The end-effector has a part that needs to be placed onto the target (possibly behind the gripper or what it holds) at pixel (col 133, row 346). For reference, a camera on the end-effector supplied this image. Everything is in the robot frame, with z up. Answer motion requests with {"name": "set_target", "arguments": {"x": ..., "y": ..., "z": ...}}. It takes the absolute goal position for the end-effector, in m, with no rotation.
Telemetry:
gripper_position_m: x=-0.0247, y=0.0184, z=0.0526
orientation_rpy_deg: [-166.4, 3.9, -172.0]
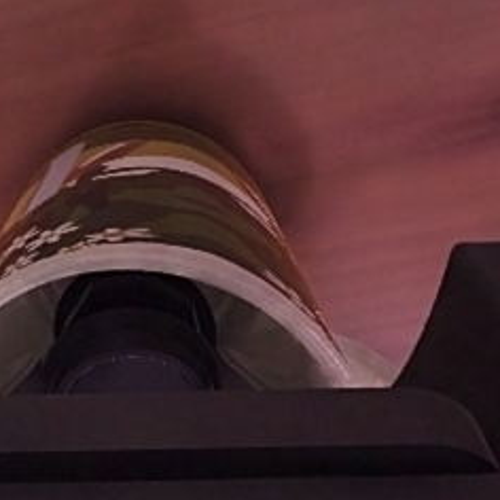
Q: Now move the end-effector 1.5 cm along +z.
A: {"name": "set_target", "arguments": {"x": -0.0247, "y": 0.0184, "z": 0.0676}}
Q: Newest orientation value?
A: [-166.4, 3.9, -172.0]
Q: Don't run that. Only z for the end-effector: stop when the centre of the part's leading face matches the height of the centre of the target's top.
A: {"name": "set_target", "arguments": {"x": -0.0247, "y": 0.0184, "z": 0.0435}}
